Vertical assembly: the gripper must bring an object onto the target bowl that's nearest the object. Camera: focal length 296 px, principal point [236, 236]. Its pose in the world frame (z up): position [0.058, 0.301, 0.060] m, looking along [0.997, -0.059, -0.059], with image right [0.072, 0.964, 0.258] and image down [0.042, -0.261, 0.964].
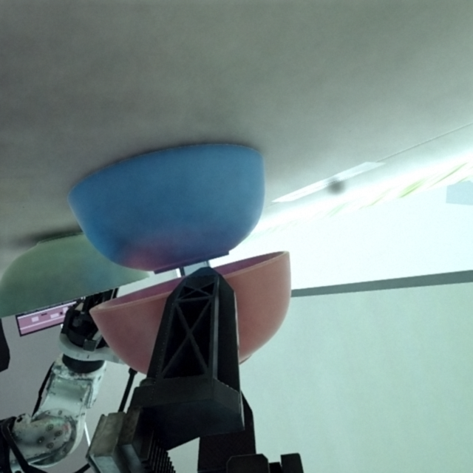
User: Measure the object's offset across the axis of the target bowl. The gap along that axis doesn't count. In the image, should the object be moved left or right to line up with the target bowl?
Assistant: Right
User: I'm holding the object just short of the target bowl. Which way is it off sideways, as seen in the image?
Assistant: Left.
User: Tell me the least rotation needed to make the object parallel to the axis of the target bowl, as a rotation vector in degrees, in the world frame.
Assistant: [1, -1, 0]
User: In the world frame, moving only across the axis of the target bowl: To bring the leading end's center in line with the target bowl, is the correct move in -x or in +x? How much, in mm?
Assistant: Hard to tell from this view: probably between 7.0 mm -x and 7.0 mm +x. I'd look again from closer, or from another side.
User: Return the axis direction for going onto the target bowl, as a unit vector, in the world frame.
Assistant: [0.00, 0.00, -1.00]
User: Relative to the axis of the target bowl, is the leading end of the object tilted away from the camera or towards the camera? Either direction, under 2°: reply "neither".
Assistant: neither
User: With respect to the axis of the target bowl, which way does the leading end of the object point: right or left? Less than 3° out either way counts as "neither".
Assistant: neither
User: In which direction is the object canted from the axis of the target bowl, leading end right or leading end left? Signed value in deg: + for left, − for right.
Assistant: 1
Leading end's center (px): [194, 276]
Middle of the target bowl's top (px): [192, 264]
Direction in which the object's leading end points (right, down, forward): [-0.27, -0.96, 0.04]
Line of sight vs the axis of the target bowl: 90°
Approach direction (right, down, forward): [-0.26, -0.96, 0.06]
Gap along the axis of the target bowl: 8.2 mm
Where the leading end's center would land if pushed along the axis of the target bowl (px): [191, 265]
